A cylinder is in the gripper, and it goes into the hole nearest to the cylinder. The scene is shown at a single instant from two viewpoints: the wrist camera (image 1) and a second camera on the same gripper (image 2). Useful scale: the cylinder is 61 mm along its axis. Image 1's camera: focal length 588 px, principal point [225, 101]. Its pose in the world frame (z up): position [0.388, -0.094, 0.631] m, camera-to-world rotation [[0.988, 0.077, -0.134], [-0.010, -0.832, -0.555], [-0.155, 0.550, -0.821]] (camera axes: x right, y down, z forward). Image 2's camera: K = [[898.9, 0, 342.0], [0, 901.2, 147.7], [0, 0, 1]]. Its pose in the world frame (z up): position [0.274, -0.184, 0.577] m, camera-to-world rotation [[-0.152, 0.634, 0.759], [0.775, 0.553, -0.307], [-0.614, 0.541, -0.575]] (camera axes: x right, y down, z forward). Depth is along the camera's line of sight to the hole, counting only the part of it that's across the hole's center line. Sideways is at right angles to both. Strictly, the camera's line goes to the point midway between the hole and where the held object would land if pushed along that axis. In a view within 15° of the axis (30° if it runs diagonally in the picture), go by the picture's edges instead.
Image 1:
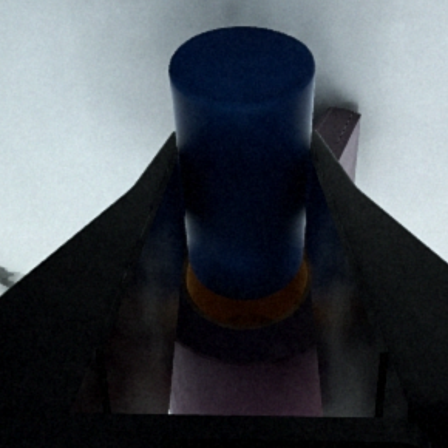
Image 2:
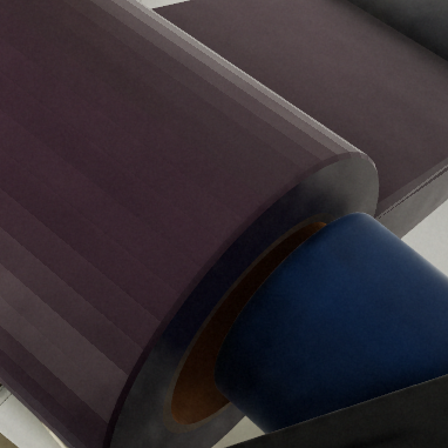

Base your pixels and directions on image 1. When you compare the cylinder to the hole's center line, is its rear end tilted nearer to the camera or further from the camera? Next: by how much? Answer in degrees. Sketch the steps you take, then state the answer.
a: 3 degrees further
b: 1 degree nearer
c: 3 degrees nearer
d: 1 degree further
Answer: If it were straight, the cylinder would be seen about 42° from end-on
It's seen about 39° from end-on
Its rear end leans 42 - 39 = 3° nearer to the camera, so its leading end points further from the camera
Answer: c

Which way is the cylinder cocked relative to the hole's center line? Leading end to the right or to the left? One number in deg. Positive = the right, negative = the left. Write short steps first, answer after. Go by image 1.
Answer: Leading end at [246, 253]
50 mm back along its center line: [243, 103]
If it were straight, that would be at [239, 95]
The difference has a component of 3.5 px to the right
At about 4.64 px/mm, that's 3.5 / 4.64 = 0.8 mm
Its rear end leans asin(0.8 / 50) = 1° that way, so its leading end points to the left
Answer: -1

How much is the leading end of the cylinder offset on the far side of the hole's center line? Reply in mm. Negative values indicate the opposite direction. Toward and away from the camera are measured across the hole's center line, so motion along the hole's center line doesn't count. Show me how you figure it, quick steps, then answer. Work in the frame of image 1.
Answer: Image 1: leading end at [246, 253], hole at [247, 273]
Image 2: leading end at [293, 299], hole at [259, 324]
Let g be the gap along the axis, d the offset away from image 1's camera, and s the offset to the right in image 1
s ≈ 0.0 mm
In image 1 it looks 4.9 mm out along the axis: 0.65 g + 0.76 d = 4.9
In image 2 it looks 1.5 mm out along the axis: 0.95 g + 0.08 d + 0.29 s = 1.5
Solving: g = 1.1 mm, d = 5.5 mm
Answer: 5.5
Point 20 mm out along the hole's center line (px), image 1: [244, 216]
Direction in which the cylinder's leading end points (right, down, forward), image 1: [0.03, 0.80, 0.60]
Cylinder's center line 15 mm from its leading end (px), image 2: [380, 376]
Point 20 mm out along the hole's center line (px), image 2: [384, 424]
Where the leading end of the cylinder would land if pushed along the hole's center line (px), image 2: [287, 294]
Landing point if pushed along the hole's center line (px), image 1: [246, 256]
